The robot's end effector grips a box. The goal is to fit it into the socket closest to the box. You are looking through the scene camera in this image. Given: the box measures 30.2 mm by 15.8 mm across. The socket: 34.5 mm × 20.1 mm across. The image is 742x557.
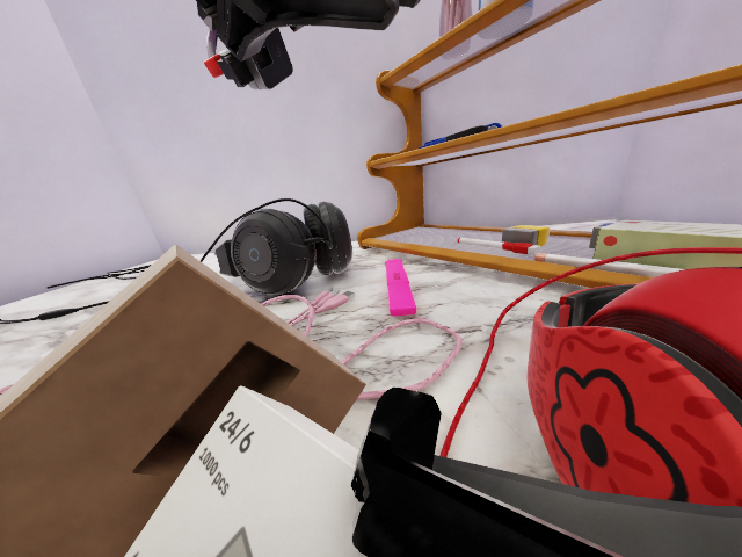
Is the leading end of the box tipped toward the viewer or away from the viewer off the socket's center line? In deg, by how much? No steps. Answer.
away, 10 deg

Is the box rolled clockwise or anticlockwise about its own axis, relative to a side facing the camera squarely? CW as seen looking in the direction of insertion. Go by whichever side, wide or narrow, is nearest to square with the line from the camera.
anticlockwise

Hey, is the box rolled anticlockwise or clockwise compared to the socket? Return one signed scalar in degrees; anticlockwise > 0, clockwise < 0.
-1

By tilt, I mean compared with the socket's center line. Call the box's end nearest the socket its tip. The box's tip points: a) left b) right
a

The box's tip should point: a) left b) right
b
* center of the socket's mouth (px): x=230, y=412
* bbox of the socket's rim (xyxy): [130, 340, 301, 482]
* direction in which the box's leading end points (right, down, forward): [-0.77, 0.00, 0.64]
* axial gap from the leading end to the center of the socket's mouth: 15 mm
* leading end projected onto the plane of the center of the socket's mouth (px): x=212, y=422
